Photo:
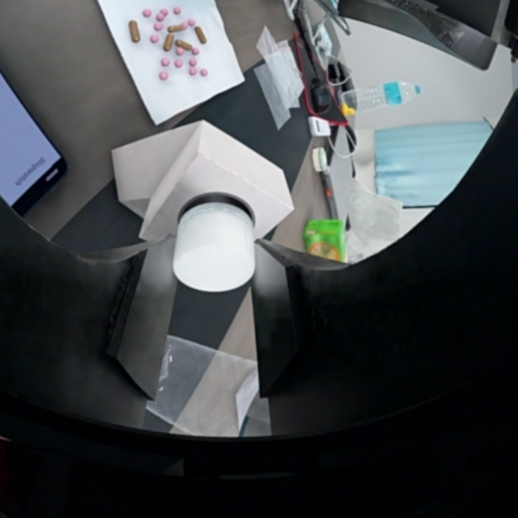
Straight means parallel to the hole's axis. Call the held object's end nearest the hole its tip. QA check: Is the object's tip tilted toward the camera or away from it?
The tip is tilted 2° toward the camera.
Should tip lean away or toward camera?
away
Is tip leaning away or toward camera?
toward
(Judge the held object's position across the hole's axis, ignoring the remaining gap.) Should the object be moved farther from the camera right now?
Yes
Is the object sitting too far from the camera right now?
No
